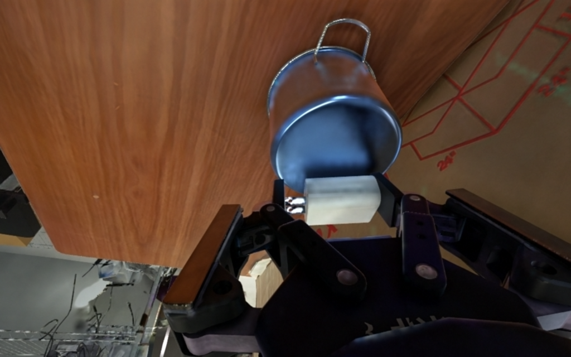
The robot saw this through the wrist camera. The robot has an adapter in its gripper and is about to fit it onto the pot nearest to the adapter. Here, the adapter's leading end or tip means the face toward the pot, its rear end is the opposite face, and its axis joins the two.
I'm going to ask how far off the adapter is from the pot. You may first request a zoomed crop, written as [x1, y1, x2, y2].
[210, 70, 460, 320]
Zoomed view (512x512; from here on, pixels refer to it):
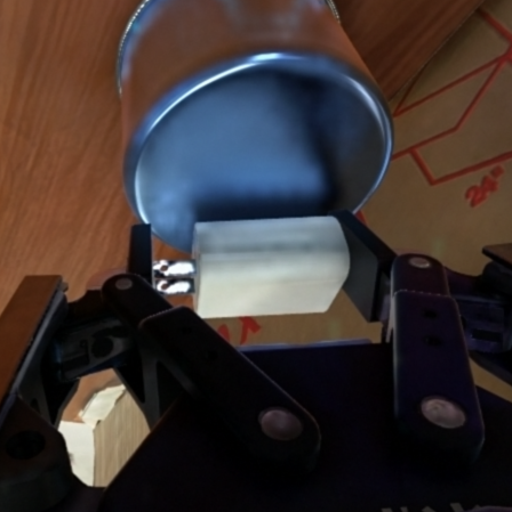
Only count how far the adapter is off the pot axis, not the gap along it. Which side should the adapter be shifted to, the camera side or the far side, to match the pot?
The camera side, 26.4 mm.
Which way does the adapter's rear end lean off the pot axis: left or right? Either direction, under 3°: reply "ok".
ok
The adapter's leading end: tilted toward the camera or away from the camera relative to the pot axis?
toward
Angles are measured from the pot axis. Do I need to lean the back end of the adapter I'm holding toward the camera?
Yes.
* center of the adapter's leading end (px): (256,241)
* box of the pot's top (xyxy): [131, 61, 394, 262]
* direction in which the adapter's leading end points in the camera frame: [-0.04, -0.80, 0.60]
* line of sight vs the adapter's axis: 57°
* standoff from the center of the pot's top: 3.1 mm
